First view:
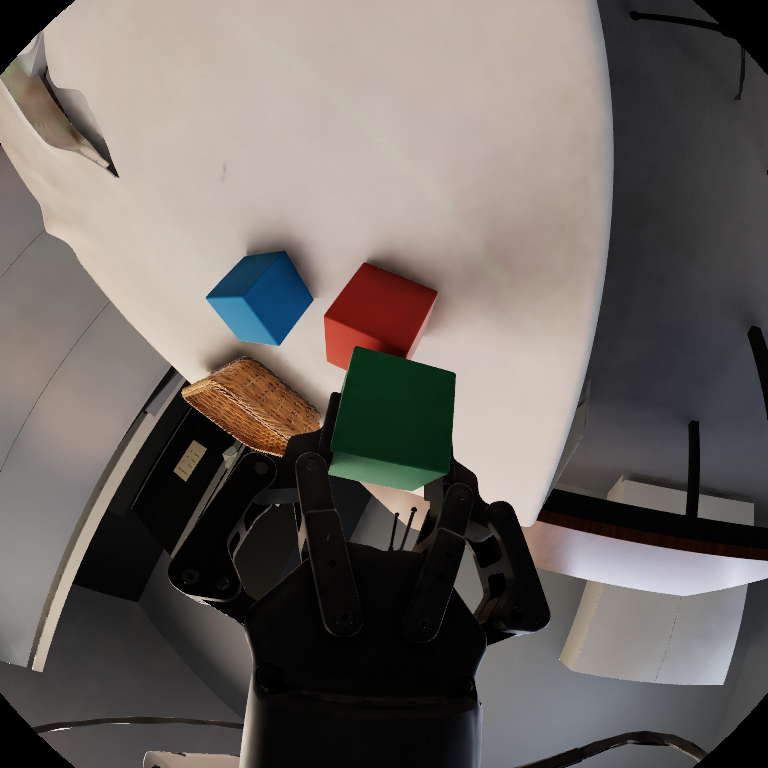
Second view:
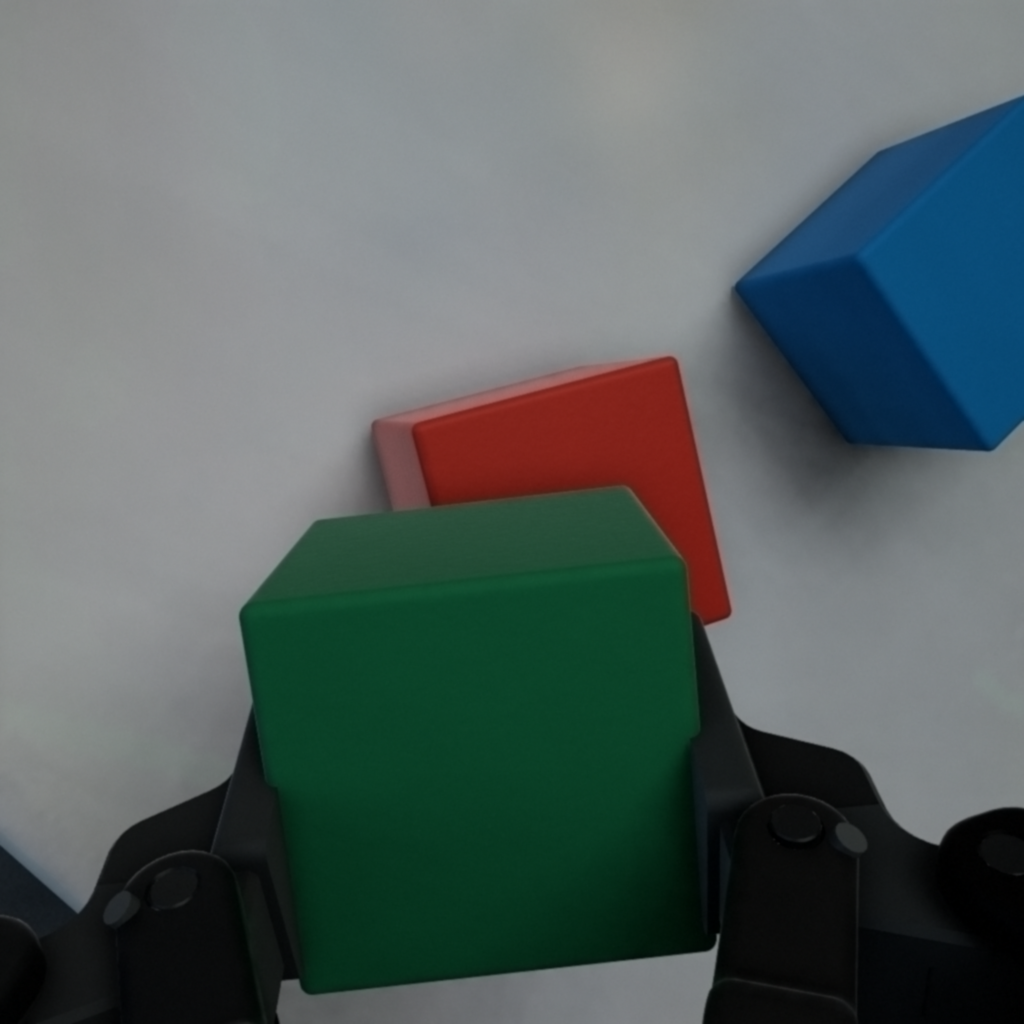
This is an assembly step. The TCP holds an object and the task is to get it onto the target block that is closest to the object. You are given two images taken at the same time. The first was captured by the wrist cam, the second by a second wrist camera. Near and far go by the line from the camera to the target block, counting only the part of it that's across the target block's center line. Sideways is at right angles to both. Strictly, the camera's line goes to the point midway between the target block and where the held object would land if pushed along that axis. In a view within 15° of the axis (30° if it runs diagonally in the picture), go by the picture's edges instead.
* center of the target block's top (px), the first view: [361, 357]
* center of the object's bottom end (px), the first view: [393, 381]
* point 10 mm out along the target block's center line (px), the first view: [353, 371]
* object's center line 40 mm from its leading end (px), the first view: [381, 454]
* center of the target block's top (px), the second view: [582, 526]
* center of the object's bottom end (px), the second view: [488, 649]
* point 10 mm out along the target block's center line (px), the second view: [603, 532]
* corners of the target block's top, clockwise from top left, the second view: [410, 424], [679, 352], [737, 618], [483, 703]
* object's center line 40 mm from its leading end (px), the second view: [486, 752]
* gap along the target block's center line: 11.9 mm
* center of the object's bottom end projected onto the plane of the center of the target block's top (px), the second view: [470, 634]
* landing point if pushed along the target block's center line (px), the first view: [402, 364]
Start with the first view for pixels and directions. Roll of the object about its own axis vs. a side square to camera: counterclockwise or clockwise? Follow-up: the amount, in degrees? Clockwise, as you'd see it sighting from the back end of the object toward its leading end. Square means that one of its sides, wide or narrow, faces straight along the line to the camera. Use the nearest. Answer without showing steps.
clockwise, 11 degrees
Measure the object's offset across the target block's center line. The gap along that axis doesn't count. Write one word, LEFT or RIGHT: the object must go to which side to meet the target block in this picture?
LEFT
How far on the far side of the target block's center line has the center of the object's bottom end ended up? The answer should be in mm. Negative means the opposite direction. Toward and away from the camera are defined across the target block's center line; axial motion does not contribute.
-16.0
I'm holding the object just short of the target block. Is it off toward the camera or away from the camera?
It's off toward the camera.
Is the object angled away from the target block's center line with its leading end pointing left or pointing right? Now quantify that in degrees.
left, 15 degrees
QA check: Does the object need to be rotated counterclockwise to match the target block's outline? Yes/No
Yes
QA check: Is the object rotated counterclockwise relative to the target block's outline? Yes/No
No
